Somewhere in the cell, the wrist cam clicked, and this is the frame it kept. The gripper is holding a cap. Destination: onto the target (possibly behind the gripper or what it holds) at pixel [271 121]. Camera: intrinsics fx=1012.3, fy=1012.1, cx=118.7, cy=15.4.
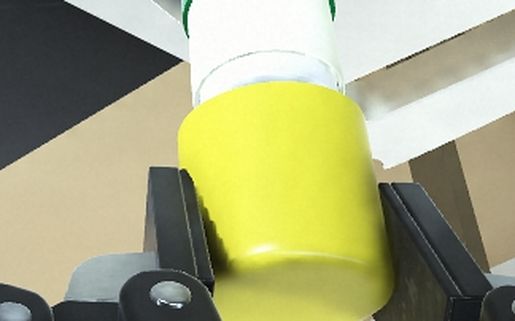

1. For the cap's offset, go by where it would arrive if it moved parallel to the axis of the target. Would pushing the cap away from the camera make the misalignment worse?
No
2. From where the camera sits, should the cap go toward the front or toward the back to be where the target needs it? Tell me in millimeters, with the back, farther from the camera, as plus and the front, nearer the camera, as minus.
+5.5 mm
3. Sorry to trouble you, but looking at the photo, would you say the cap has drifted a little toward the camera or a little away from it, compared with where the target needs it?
toward
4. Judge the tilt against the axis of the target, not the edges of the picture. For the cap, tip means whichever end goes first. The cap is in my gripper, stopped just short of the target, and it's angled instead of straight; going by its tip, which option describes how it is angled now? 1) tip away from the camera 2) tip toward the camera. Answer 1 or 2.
2
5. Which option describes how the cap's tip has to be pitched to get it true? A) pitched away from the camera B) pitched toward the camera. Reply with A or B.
A
